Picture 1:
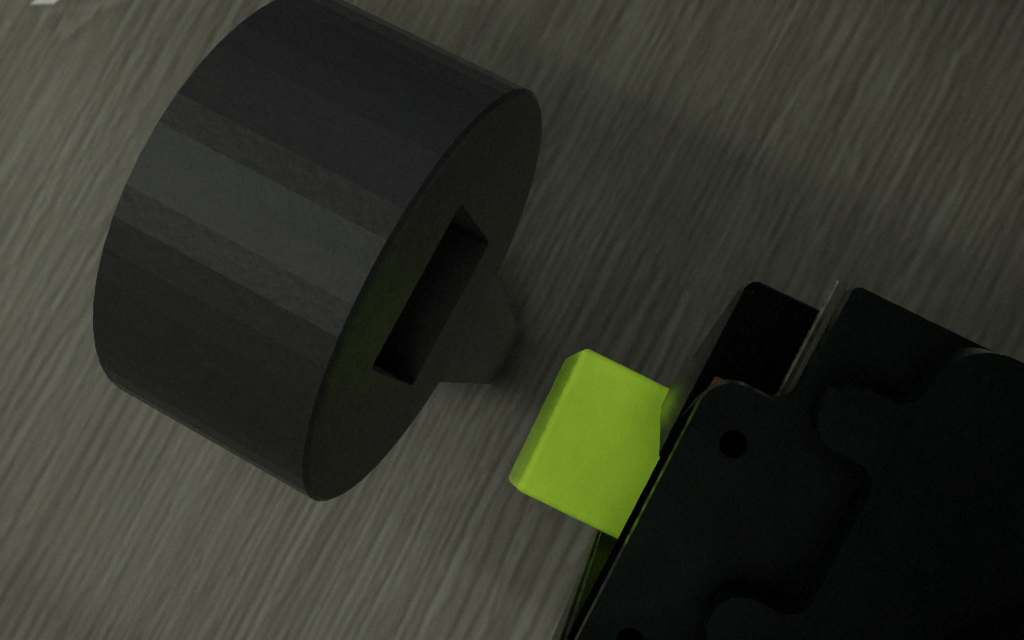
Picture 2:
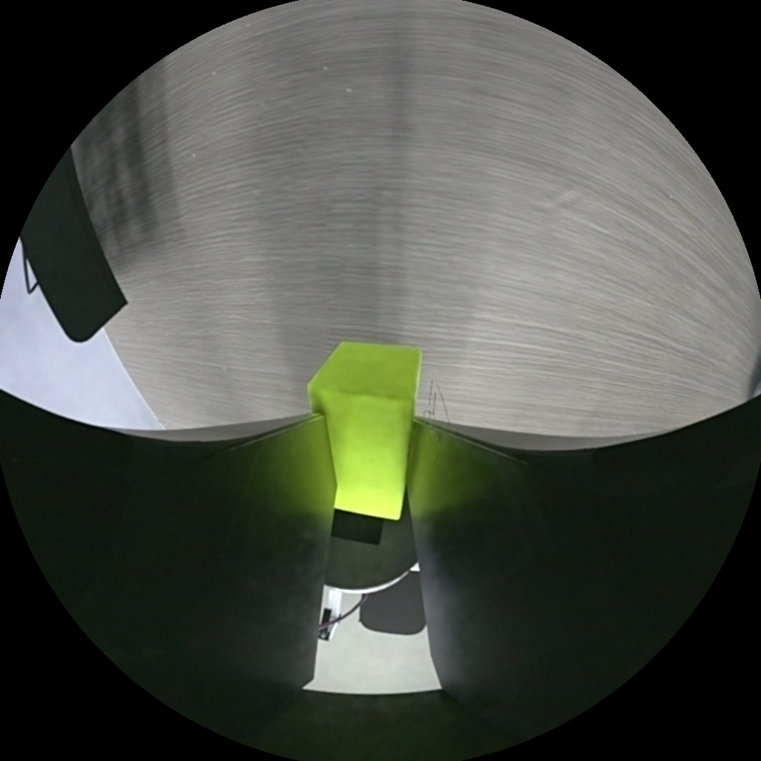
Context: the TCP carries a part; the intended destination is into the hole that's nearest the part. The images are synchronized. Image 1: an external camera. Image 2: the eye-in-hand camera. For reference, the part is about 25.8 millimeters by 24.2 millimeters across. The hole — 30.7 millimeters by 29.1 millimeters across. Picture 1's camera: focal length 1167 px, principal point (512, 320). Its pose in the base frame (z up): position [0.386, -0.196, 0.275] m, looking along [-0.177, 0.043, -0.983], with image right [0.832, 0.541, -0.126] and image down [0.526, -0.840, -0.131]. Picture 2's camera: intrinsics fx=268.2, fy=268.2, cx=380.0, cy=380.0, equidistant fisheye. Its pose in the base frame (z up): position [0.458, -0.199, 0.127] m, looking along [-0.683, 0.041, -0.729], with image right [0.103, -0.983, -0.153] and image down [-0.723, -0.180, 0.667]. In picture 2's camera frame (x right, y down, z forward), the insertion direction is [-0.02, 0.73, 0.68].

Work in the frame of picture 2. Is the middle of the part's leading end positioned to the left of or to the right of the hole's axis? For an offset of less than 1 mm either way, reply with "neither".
Right
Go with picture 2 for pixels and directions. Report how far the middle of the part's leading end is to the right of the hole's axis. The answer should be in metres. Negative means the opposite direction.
0.0086
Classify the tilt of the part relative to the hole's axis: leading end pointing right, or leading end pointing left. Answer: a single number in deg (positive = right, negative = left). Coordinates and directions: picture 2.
-1
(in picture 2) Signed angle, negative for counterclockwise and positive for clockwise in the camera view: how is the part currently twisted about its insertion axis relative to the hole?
2°
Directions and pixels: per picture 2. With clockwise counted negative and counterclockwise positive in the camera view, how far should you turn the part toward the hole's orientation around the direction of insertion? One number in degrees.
+2°
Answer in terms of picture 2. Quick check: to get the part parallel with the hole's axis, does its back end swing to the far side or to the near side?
Near side
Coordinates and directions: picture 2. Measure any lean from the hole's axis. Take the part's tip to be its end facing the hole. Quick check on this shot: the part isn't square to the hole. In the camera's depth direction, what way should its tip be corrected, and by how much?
Away from the camera, 11°
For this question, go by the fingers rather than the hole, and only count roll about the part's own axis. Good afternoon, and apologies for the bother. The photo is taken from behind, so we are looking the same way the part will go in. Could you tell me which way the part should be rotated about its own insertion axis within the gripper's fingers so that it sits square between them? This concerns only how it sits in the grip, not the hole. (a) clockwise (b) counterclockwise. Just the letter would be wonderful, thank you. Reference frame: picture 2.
b
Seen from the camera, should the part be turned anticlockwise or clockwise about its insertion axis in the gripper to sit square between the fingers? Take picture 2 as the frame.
Anticlockwise
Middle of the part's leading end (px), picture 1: (543, 417)
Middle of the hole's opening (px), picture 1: (434, 300)
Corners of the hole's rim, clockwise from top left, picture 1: (461, 202), (489, 242), (412, 385), (370, 369)
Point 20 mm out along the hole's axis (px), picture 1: (540, 356)
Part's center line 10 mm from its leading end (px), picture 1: (598, 444)
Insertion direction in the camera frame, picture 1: [-0.87, -0.46, 0.17]
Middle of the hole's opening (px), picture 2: (352, 507)
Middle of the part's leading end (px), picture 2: (371, 485)
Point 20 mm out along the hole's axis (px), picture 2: (349, 490)
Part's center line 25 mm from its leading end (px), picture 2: (371, 438)
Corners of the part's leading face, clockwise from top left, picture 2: (349, 455), (408, 465), (399, 520), (329, 507)
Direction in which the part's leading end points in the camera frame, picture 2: [-0.02, 0.85, 0.52]
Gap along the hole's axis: 0.0249 m
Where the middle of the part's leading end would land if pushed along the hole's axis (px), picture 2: (372, 508)
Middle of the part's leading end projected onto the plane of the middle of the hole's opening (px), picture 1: (412, 347)
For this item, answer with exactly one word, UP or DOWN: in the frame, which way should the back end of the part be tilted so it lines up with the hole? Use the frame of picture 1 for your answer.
DOWN
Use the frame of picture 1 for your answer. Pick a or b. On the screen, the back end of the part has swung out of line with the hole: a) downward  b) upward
b
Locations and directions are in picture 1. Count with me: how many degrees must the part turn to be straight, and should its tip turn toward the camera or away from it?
11 degrees, away from the camera.
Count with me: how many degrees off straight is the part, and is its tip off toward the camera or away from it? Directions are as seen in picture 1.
11 degrees, toward the camera.
